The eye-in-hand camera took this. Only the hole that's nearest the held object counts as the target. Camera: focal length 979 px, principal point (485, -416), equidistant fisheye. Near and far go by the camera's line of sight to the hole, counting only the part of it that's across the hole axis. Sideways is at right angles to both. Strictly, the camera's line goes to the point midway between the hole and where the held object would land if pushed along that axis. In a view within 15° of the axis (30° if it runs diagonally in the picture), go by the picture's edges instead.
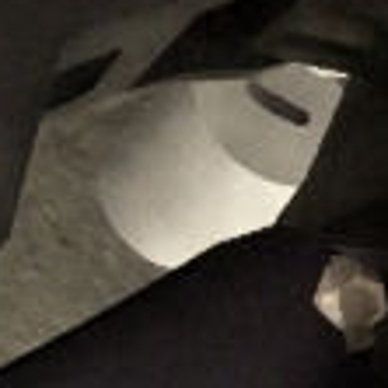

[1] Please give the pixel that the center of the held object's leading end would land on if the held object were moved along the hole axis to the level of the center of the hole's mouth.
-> (266, 114)
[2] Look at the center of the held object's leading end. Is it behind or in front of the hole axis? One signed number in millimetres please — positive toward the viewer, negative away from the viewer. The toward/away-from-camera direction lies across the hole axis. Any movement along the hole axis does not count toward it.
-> 3.6
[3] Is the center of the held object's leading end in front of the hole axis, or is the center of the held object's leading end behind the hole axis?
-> In front
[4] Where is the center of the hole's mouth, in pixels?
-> (277, 105)
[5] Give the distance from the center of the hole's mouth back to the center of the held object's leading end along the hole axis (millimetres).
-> 17.2 mm
